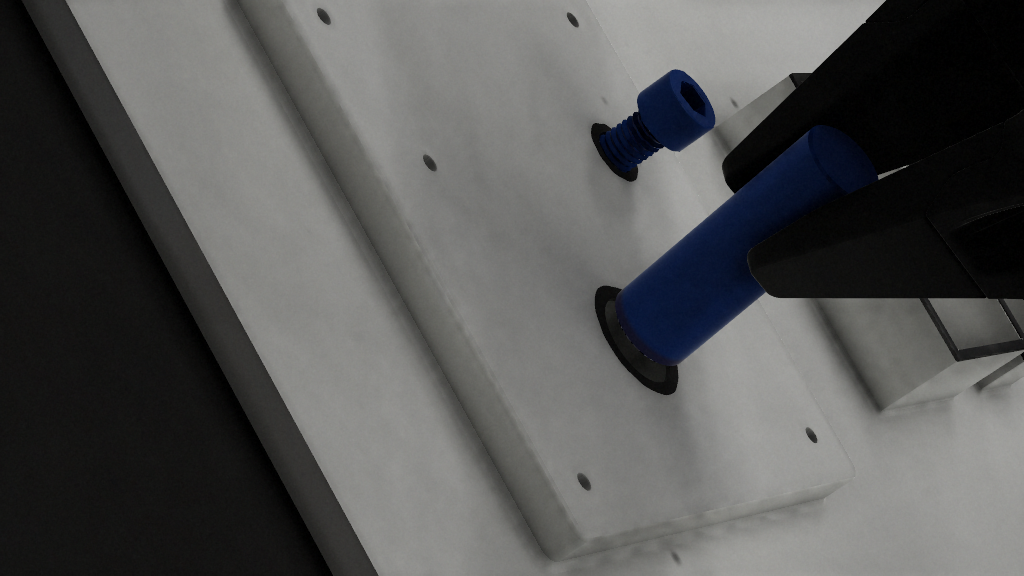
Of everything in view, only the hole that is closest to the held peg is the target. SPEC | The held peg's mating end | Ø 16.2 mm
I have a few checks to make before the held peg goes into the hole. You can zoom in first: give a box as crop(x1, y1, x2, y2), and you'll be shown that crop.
crop(540, 100, 1000, 560)
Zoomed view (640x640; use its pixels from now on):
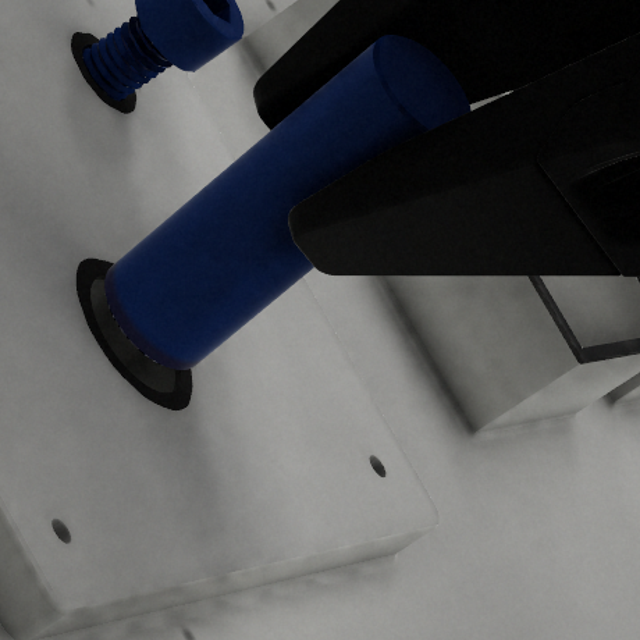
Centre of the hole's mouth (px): (135, 334)
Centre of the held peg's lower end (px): (151, 317)
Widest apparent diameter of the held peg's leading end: 130 px
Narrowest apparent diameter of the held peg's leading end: 67 px
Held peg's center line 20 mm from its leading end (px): (258, 227)
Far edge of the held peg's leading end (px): (178, 298)
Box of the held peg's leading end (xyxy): [102, 263, 200, 372]
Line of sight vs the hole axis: 66°
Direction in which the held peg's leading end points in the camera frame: [-0.63, 0.56, 0.53]
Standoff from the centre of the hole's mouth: 0.0040 m
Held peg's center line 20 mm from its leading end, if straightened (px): (274, 233)
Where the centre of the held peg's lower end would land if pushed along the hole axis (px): (127, 334)
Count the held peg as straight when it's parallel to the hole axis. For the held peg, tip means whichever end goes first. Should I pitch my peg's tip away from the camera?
No.
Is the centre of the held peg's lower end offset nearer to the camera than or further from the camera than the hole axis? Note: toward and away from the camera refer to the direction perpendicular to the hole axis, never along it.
Nearer
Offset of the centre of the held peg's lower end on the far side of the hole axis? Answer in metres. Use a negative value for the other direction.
-0.0022
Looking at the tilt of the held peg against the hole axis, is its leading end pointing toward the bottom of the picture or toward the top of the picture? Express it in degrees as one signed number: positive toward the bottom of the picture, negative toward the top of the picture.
5
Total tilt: 9°
